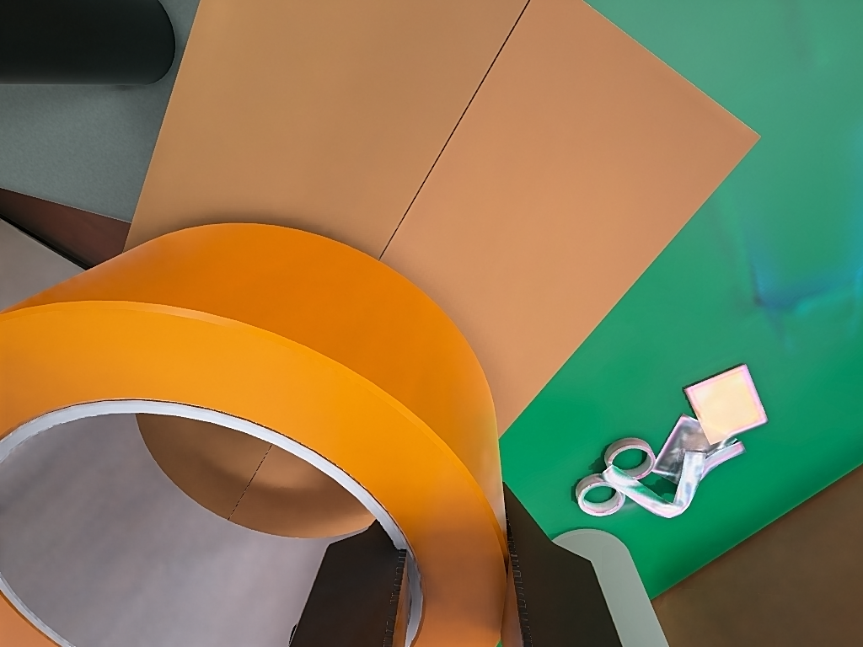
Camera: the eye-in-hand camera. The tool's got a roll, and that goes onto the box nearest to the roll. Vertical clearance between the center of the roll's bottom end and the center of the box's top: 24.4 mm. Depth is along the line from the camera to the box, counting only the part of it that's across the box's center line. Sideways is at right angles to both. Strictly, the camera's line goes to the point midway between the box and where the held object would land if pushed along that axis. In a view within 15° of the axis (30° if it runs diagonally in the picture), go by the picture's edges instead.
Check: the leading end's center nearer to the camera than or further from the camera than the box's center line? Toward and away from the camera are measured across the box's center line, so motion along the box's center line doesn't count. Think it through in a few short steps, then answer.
Leading end at x=281, y=434, box at x=317, y=365
Gap along the axis ≈ 24.4 mm
Pushed straight on, it lands at x=307, y=382
Its miss has a component of 19.8 px further from the camera
Scale that way ≈ 2.72 px/mm
Offset = 19.8 / 2.72 = 7.3 mm
Answer: Further

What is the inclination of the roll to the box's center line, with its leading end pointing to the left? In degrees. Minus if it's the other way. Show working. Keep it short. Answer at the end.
Leading end at x=281, y=434
30 mm back along its center line: x=230, y=529
If it were straight, that would be at x=231, y=530
The difference has a component of 1.7 px to the left
At about 5.03 px/mm, that's 1.7 / 5.03 = 0.3 mm
Its tail end leans asin(0.3 / 30) = 1° that way, so its leading end points to the right
Answer: -1

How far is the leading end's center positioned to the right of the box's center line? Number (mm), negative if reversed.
-0.3

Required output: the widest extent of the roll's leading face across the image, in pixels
444 px

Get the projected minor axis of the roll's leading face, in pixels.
337 px

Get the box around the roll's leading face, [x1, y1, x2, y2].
[65, 222, 496, 577]

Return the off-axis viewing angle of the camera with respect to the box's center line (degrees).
35°

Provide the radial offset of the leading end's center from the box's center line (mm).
7.3 mm
